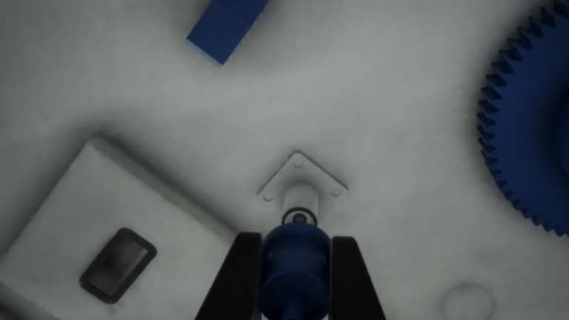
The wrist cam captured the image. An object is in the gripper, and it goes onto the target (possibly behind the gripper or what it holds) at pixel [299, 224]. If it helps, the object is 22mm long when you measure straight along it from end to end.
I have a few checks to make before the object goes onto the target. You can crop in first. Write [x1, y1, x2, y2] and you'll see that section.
[150, 40, 430, 320]
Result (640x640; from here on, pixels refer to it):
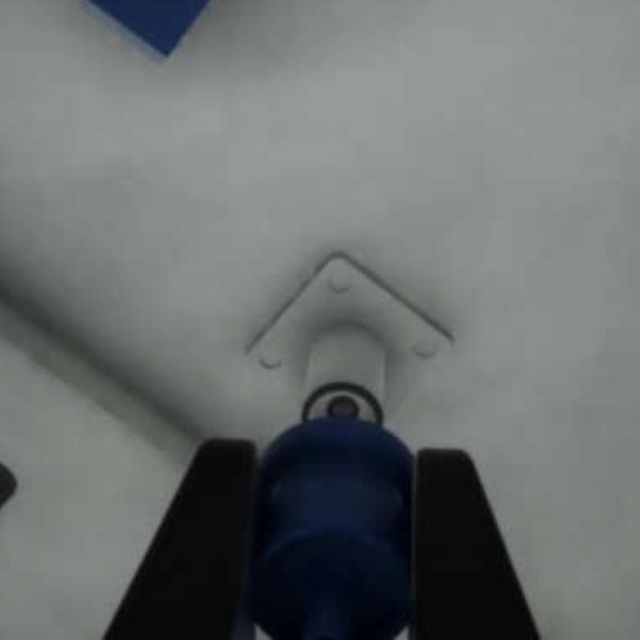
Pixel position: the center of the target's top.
[341, 420]
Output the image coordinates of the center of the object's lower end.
[338, 486]
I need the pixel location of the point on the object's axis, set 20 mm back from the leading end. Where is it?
[327, 635]
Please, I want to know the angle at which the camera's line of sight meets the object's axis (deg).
32°
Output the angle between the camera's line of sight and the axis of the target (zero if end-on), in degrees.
29°
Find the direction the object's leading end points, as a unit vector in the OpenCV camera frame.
[0.06, -0.41, 0.91]
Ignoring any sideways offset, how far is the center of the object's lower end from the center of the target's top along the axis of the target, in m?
0.0250 m
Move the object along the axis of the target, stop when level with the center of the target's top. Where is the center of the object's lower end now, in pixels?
[349, 354]
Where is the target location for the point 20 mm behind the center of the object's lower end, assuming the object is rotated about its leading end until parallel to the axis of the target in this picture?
[326, 631]
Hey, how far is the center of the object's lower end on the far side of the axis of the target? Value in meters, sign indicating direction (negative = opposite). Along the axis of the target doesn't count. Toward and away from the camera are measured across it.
-0.0076
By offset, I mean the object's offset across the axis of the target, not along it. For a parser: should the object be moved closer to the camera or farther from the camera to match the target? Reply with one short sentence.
It should be moved farther from the camera.
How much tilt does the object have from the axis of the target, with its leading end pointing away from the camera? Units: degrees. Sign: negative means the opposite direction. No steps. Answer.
-1
